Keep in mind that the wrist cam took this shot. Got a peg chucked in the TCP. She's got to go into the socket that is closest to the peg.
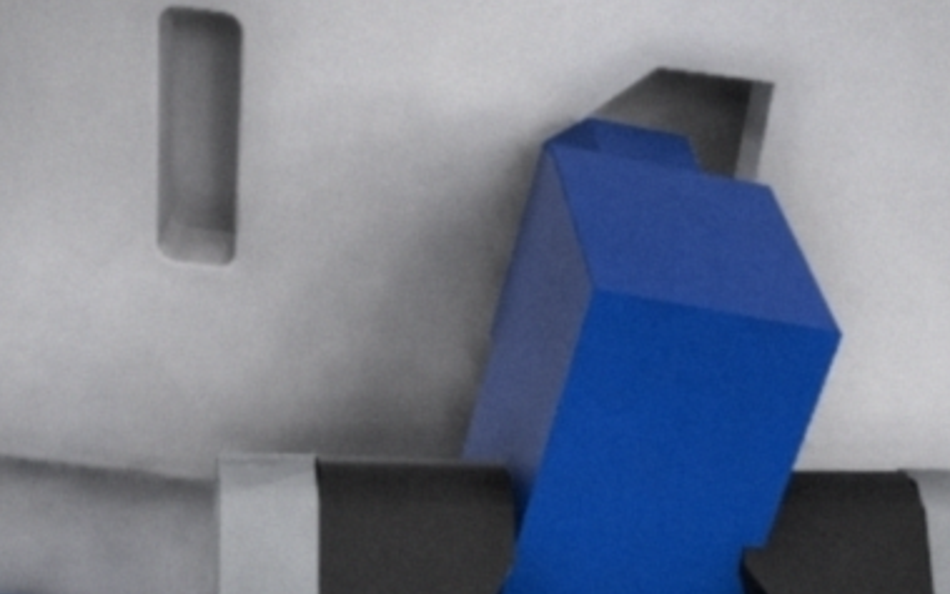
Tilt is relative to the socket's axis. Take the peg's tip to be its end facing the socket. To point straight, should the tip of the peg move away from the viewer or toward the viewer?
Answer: toward
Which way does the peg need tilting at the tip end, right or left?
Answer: Right
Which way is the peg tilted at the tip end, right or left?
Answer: Left
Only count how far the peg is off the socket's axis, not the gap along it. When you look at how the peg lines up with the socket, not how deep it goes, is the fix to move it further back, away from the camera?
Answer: No
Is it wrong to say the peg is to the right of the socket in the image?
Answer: Yes
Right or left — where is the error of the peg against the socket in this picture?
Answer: Left
